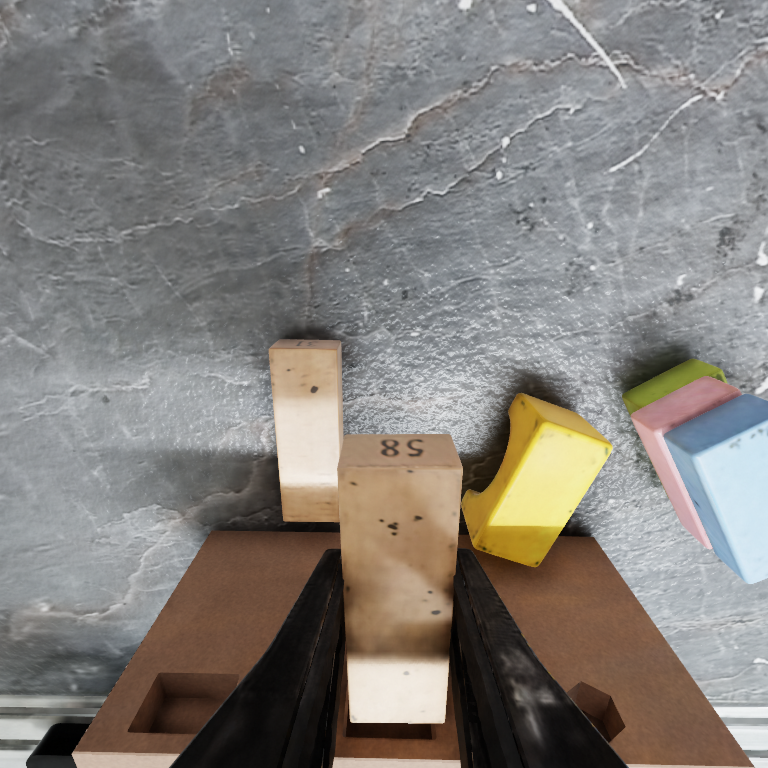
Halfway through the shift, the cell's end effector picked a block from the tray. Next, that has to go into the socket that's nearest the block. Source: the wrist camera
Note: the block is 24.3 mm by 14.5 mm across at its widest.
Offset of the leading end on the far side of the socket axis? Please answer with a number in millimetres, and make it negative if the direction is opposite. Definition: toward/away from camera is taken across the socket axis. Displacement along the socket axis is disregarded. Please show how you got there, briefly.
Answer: Leading end at [396, 693], socket at [389, 705]
Gap along the axis ≈ 12.1 mm
Pushed straight in, it lands at [395, 722]
Its miss has a component of 16.4 px closer to the camera
Scale that way ≈ 3.93 px/mm
Offset = 16.4 / 3.93 = 4.2 mm
Final answer: -4.2
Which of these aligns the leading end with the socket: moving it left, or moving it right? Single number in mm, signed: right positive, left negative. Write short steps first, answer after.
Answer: Leading end at [396, 693], socket at [389, 705]
Gap along the axis ≈ 12.1 mm
Pushed straight in, it lands at [395, 722]
Its miss has a component of 6.7 px right
Scale that way ≈ 3.48 px/mm
Offset = 6.7 / 3.48 = 1.9 mm
Final answer: -1.9
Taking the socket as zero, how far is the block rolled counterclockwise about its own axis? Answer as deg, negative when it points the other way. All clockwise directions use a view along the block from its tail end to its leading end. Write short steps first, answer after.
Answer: Across its leading end, its midline runs from [351, 693] to [441, 693]
Matched to the socket, that would run from [351, 693] to [441, 694]
So it's rolled about 1° counterclockwise
Final answer: 1
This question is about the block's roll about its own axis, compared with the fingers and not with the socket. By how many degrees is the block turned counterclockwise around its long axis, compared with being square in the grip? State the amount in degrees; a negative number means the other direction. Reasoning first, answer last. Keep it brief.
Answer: Across its leading end, its midline runs from [351, 693] to [441, 693]
Square in the fingers, that would run from [352, 692] to [441, 694]
So it's rolled about 1° counterclockwise
Final answer: 1
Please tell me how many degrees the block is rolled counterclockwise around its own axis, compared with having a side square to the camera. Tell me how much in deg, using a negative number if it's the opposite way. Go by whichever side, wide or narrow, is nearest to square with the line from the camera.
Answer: 2
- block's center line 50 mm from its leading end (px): [398, 545]
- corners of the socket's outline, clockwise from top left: [347, 676], [430, 678], [436, 739], [341, 737]
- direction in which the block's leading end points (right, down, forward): [0.00, 0.94, 0.33]
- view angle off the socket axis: 31 deg
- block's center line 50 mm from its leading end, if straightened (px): [400, 546]
